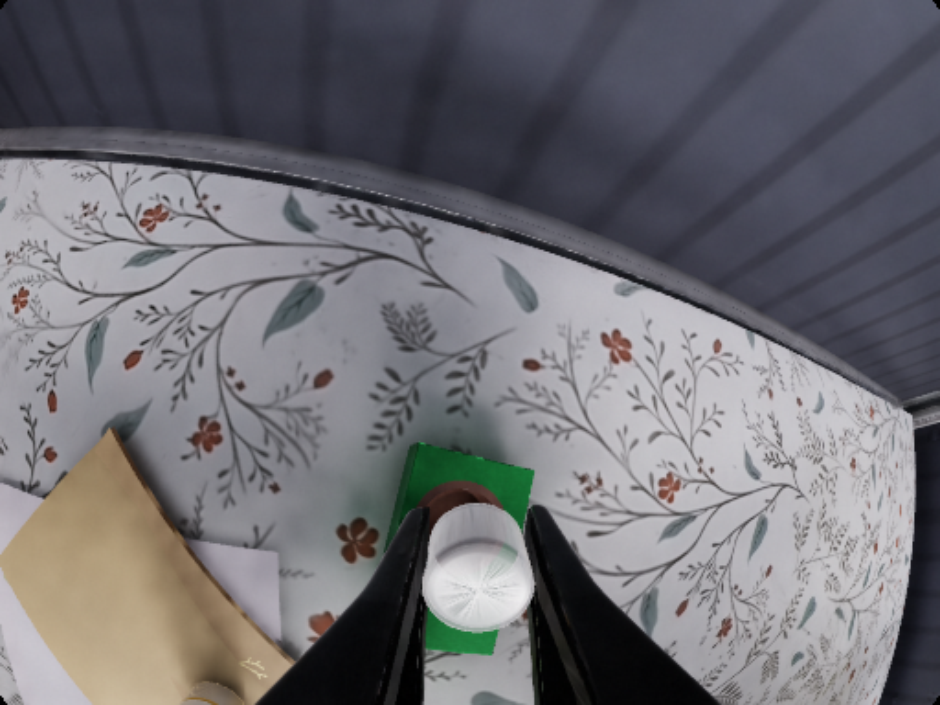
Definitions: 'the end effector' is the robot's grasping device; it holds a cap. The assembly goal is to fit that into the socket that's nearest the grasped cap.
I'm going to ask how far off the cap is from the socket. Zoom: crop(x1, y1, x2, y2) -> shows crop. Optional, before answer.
crop(360, 440, 560, 640)
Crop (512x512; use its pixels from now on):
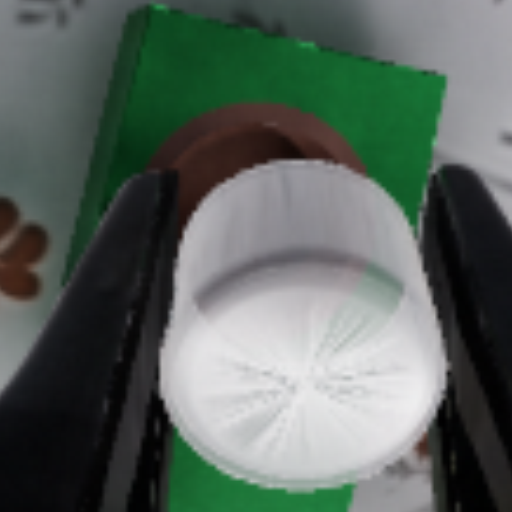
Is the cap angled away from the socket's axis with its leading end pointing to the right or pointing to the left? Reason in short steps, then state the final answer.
Leading end at (298, 268)
20 mm back along its center line: (302, 355)
If it were straight, that would be at (359, 305)
The difference has a component of 53.1 px to the left
At about 10.53 px/mm, that's 53.1 / 10.53 = 5.0 mm
Its tail end leans asin(5.0 / 20) = 14° that way, so its leading end points to the right
Final answer: right
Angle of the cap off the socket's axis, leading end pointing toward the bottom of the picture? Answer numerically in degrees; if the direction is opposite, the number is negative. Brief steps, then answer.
Leading end at (298, 268)
20 mm back along its center line: (302, 355)
If it were straight, that would be at (359, 305)
The difference has a component of 49.3 px toward the bottom of the picture
At about 10.19 px/mm, that's 49.3 / 10.19 = 4.8 mm
Its tail end leans asin(4.8 / 20) = 14° that way, so its leading end points toward the top of the picture
Final answer: -14
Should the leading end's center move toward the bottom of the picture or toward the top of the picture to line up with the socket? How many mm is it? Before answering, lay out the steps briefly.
Leading end at (298, 268), socket at (256, 225)
Gap along the axis ≈ 19.3 mm
Pushed straight in, it lands at (255, 242)
Its miss has a component of 16.7 px toward the bottom of the picture
Scale that way ≈ 7.56 px/mm
Offset = 16.7 / 7.56 = 2.2 mm
Final answer: 2.2 mm up
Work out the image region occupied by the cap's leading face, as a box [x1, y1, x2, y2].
[178, 159, 416, 368]
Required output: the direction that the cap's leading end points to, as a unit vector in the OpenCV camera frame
[0.00, 0.05, 1.00]
